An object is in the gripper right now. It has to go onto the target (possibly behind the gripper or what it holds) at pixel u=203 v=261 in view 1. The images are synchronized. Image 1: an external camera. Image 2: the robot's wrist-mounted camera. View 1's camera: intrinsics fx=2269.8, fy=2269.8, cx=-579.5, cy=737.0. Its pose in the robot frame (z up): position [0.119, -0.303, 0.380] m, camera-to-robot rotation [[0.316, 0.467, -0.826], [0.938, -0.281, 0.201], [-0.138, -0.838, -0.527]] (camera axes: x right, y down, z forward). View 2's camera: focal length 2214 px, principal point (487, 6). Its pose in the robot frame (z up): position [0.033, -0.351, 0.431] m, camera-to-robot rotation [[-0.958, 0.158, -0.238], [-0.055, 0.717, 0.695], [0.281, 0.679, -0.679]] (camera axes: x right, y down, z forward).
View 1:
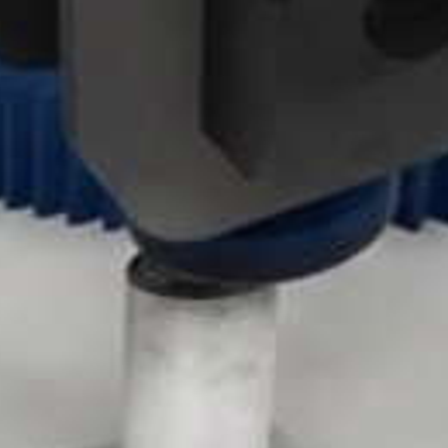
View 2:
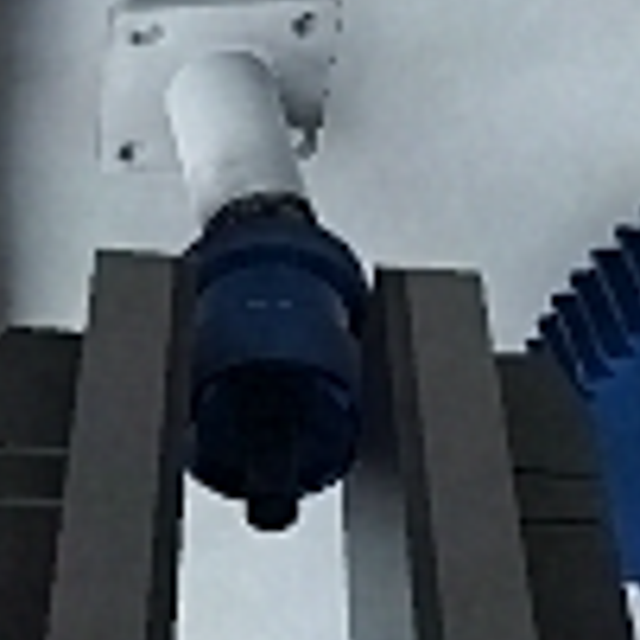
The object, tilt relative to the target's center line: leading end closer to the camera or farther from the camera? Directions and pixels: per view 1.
farther
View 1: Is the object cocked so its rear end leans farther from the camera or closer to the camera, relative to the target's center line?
closer
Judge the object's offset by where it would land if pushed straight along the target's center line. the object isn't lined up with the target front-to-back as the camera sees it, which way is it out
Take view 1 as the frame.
back, away from the camera
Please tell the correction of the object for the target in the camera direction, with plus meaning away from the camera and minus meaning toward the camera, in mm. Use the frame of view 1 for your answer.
-2 mm
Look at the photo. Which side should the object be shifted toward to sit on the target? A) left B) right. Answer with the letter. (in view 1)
A
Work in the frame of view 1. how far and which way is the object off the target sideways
3 mm right
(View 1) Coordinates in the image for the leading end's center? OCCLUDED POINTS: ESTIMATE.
(257, 211)
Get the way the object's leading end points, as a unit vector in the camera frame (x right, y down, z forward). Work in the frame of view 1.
[0.24, 0.67, 0.70]
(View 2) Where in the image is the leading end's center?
(267, 289)
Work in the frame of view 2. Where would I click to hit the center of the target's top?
(260, 236)
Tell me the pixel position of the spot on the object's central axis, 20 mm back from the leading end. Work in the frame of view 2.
(272, 494)
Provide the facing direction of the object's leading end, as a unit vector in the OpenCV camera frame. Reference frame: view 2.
[-0.10, -0.56, 0.83]
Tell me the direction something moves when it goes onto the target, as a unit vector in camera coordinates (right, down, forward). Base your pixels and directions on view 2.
[-0.28, -0.68, 0.68]
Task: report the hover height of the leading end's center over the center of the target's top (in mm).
2 mm
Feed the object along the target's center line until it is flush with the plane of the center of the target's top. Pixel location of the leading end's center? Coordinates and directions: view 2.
(261, 267)
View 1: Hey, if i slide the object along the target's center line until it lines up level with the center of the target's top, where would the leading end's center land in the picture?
(255, 247)
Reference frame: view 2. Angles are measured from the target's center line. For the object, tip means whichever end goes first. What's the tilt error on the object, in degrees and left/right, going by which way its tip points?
9° right
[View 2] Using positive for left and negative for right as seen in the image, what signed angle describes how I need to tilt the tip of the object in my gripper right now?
9°
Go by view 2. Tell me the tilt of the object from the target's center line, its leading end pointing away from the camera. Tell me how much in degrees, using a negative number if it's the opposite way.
12
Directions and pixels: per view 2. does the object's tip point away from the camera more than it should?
yes
